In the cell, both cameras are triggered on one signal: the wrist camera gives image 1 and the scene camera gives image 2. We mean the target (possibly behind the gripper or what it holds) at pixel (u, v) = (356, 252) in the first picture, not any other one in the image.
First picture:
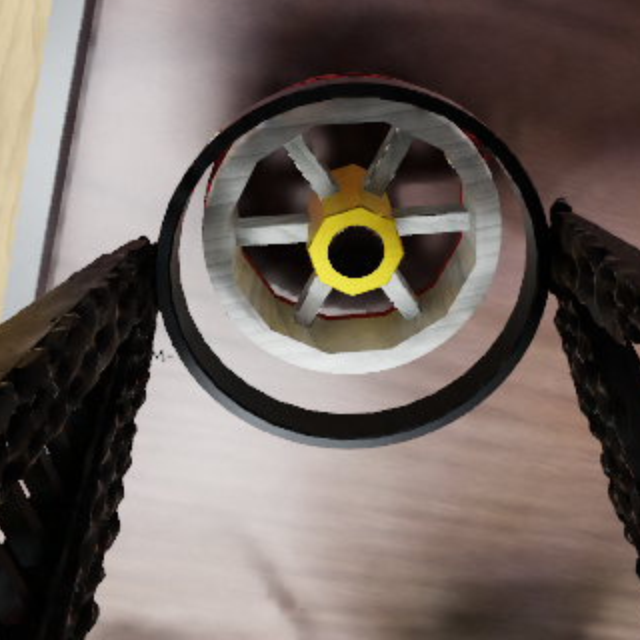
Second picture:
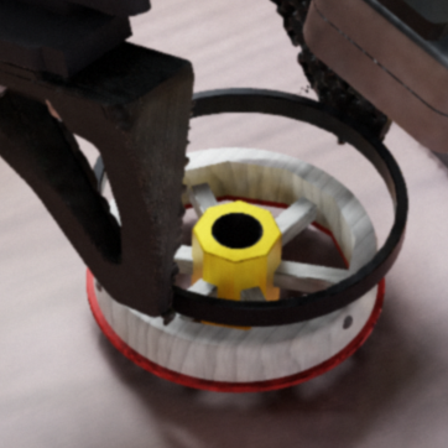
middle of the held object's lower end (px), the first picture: (354, 260)
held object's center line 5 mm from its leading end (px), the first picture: (356, 274)
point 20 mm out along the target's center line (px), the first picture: (365, 316)
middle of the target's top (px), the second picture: (236, 230)
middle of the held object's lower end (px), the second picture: (247, 212)
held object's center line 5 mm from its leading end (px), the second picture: (248, 196)
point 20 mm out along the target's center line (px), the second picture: (238, 167)
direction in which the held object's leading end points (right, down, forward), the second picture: [-0.04, 0.72, 0.70]
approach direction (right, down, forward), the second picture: [-0.02, 0.71, 0.70]
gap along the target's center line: 7 mm
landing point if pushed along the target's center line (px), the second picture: (246, 234)
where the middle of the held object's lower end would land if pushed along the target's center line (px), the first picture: (352, 241)
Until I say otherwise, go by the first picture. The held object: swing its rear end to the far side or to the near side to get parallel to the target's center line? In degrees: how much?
1 degree to the far side
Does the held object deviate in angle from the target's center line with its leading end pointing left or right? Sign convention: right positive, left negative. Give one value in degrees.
1
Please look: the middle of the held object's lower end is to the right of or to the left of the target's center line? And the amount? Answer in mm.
1 mm left
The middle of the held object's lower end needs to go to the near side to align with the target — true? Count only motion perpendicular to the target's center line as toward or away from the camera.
no
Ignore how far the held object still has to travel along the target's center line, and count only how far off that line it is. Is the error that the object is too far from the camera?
No
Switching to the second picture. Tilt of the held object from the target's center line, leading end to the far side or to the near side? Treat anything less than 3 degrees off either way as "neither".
neither
